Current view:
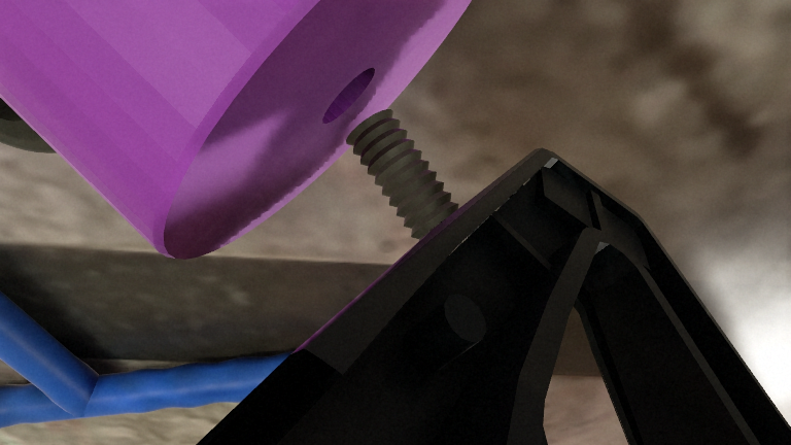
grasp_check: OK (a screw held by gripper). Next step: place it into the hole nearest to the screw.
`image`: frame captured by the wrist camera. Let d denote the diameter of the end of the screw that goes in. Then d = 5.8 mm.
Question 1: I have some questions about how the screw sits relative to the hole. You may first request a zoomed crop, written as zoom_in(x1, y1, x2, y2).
zoom_in(280, 50, 490, 260)
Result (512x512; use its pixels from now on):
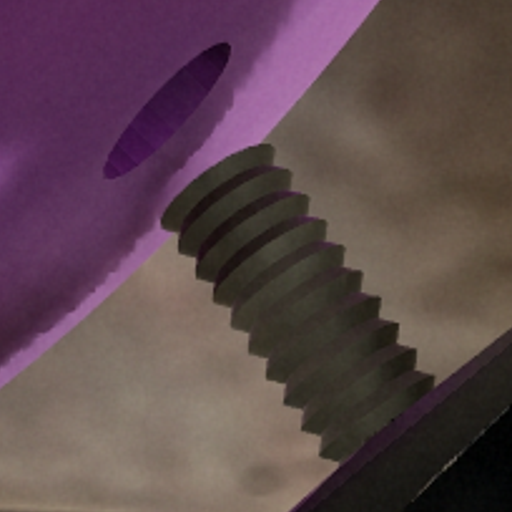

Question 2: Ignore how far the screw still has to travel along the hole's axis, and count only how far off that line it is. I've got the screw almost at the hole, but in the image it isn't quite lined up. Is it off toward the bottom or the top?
bottom

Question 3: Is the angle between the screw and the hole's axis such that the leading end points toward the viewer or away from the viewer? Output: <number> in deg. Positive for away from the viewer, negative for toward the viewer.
9

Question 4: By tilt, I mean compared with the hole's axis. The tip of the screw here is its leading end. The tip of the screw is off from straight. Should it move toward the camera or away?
toward

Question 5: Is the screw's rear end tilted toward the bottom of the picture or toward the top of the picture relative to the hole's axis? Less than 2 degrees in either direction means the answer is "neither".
Down

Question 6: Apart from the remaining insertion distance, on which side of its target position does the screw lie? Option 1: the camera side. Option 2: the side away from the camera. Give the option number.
2

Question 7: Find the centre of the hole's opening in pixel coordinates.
(167, 112)

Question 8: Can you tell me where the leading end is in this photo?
(207, 173)

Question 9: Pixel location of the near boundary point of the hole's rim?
(152, 96)

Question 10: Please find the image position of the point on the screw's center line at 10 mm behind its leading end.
(342, 366)

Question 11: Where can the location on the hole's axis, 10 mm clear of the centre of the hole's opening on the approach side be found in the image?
(361, 301)

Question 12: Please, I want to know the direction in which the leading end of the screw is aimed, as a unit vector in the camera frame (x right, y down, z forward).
[-0.56, -0.82, 0.13]

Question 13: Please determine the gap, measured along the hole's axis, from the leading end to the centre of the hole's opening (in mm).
1 mm

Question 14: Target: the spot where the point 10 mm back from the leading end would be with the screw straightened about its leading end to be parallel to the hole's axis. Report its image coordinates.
(378, 339)

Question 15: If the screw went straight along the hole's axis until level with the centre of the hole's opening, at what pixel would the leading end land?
(183, 148)
